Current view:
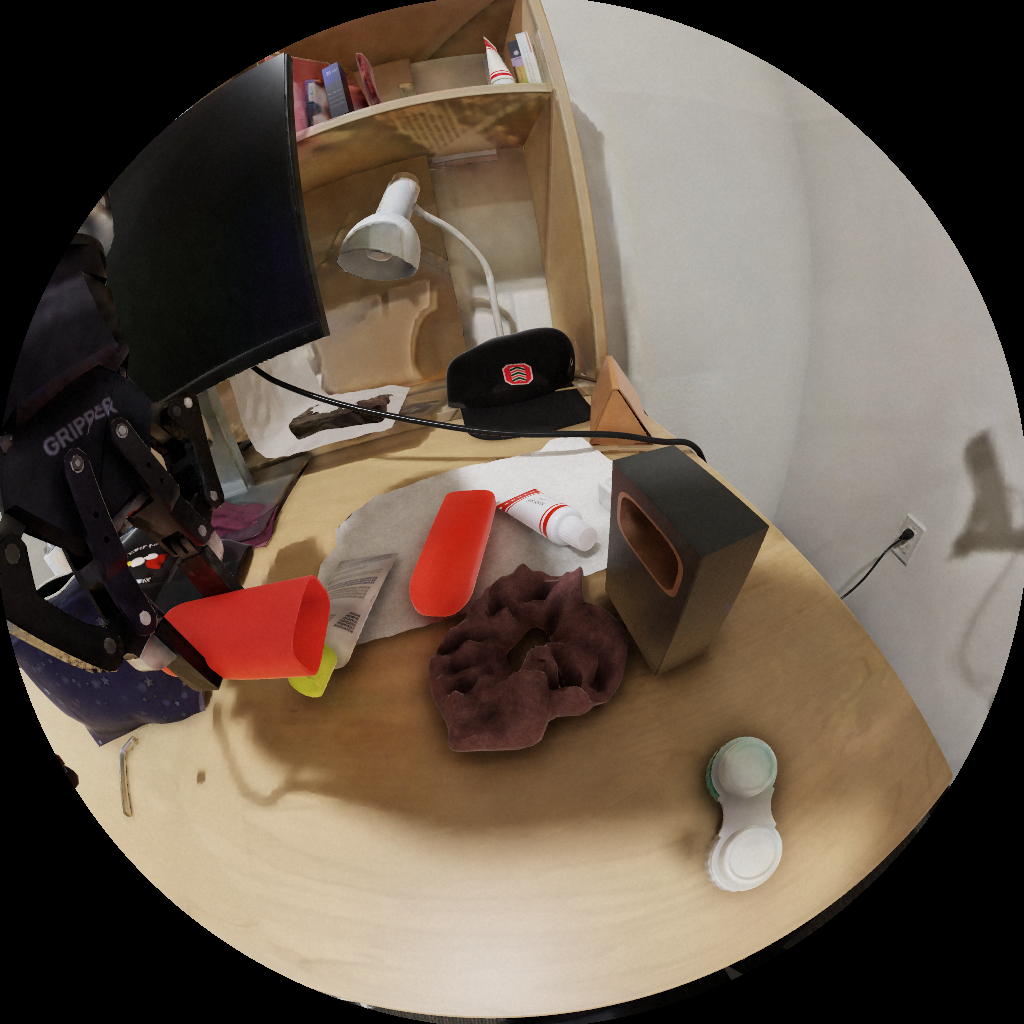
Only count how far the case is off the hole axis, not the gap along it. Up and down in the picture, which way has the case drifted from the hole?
Up

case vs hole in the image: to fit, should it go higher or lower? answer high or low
low

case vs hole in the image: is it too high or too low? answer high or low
high

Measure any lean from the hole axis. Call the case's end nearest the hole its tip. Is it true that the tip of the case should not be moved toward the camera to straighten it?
Yes

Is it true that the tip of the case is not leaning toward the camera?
No

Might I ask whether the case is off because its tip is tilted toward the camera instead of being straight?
Yes

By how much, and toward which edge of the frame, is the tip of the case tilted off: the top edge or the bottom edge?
3.6° toward the bottom edge
